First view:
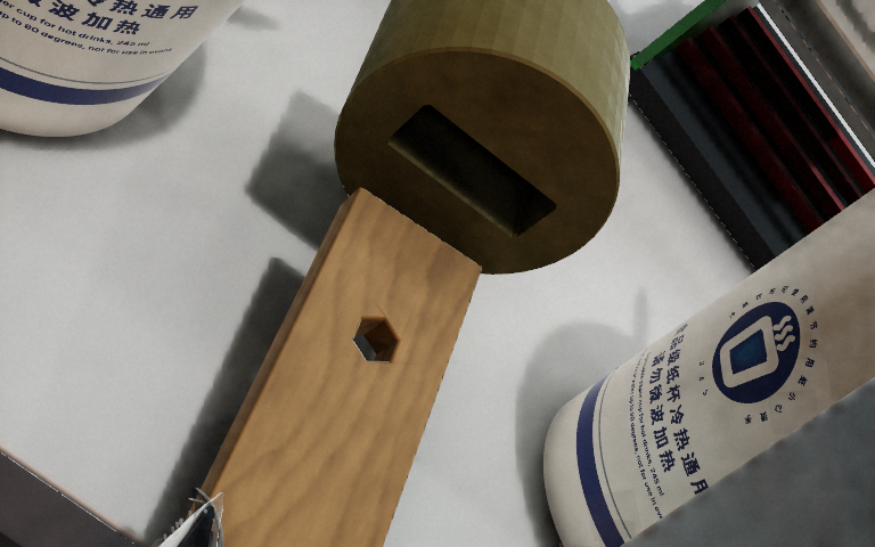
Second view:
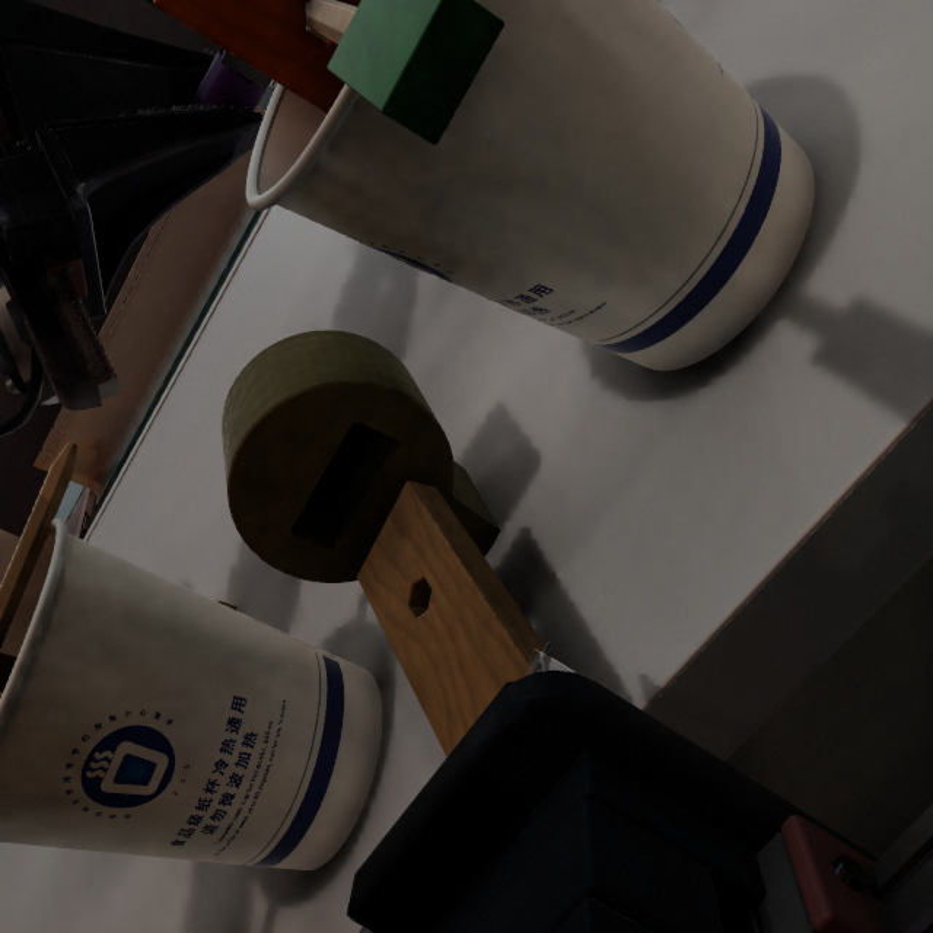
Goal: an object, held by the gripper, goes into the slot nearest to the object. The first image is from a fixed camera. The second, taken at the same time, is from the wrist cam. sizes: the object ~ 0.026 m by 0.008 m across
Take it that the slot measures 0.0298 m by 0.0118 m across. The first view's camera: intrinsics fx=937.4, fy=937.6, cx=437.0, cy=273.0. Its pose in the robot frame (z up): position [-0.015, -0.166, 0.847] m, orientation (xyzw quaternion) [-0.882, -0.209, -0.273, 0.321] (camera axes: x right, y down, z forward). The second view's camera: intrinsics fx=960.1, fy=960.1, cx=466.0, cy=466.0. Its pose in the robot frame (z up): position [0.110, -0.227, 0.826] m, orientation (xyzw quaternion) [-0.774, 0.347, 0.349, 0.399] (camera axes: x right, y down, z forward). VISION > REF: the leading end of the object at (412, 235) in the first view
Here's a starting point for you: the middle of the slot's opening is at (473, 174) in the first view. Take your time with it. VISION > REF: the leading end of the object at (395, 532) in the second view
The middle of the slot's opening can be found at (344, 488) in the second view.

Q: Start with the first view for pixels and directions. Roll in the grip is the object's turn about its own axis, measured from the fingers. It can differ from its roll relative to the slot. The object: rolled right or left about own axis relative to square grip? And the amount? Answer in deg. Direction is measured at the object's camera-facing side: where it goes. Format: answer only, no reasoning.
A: left, 6 degrees
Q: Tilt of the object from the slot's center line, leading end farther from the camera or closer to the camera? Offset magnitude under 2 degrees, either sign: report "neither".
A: closer
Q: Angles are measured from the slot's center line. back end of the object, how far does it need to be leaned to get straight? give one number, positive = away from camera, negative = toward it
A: -8°
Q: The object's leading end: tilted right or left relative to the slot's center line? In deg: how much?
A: right, 5 degrees
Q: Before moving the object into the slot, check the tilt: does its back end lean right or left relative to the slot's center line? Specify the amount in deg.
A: left, 5 degrees
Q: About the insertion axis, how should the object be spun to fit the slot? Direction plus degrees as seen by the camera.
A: CW 4°
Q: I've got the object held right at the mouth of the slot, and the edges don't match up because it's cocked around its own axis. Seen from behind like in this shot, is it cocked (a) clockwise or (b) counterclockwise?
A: b
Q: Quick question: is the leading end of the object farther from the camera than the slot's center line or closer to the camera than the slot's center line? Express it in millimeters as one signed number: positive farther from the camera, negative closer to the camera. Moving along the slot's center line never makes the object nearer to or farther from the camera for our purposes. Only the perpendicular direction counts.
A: 10
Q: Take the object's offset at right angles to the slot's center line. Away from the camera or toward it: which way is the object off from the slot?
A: away
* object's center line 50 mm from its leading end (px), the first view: (302, 494)
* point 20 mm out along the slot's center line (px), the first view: (451, 255)
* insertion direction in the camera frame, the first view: [0.19, -0.71, 0.68]
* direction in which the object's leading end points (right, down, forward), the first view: [0.30, -0.77, 0.57]
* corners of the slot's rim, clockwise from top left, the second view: (354, 420), (401, 441), (336, 551), (288, 533)
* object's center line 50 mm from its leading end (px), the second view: (489, 691)
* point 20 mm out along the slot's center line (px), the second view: (359, 534)
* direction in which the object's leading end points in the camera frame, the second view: [-0.38, -0.51, 0.77]
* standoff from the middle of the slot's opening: 8 mm
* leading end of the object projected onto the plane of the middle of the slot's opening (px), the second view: (388, 514)
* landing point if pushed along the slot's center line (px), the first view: (422, 204)
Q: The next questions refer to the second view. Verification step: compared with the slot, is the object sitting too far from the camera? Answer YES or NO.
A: YES
